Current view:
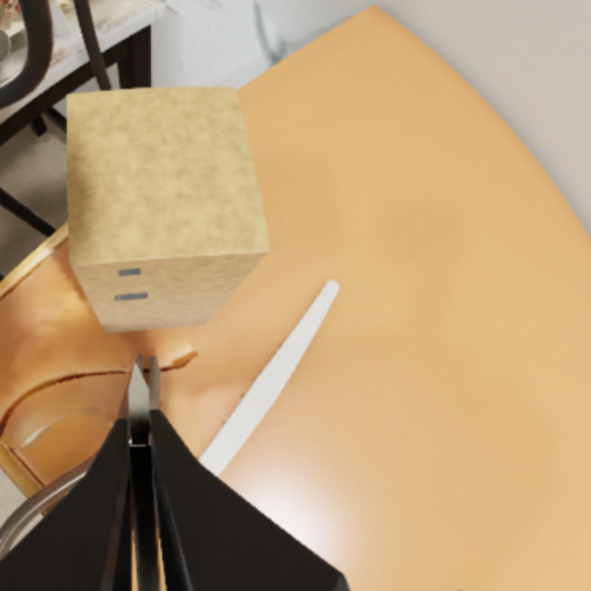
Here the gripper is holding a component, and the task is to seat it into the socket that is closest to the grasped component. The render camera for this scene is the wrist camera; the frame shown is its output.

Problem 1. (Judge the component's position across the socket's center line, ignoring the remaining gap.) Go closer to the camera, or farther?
Closer.
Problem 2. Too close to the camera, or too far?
Too far.
